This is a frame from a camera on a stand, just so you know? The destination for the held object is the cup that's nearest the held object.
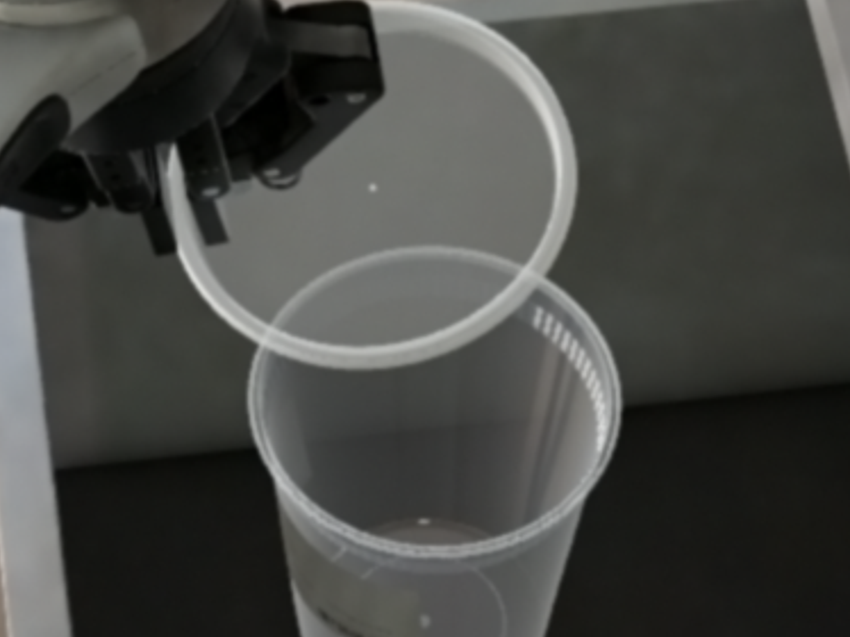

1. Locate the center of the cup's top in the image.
(434, 396)
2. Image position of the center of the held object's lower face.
(372, 187)
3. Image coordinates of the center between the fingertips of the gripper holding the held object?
(189, 215)
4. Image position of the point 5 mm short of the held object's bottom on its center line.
(370, 180)
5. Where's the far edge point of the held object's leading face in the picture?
(374, 24)
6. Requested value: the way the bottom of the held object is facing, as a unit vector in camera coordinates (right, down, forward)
[0.08, 0.42, 0.91]
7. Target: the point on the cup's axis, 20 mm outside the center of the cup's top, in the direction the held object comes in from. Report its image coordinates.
(436, 359)
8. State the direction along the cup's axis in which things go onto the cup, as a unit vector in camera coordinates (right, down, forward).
[-0.04, 0.58, 0.81]
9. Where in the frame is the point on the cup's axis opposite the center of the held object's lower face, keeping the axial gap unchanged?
(444, 177)
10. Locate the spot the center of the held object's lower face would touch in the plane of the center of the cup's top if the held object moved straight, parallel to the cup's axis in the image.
(367, 406)
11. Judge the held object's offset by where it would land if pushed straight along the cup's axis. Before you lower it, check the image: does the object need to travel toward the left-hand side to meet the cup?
No
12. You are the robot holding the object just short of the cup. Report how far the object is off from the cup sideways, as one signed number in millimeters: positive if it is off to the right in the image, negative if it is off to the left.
-20.8 mm
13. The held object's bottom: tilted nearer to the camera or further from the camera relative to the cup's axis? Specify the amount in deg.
Further, 11 deg
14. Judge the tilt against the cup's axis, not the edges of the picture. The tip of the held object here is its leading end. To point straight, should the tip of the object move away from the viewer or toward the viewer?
toward
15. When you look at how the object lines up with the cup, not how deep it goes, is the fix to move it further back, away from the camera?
Yes
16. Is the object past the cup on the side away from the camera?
No
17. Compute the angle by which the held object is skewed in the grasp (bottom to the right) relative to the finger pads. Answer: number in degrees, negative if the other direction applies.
-1
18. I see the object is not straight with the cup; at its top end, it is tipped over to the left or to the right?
It is tipped to the left.
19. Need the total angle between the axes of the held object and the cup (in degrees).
13 deg
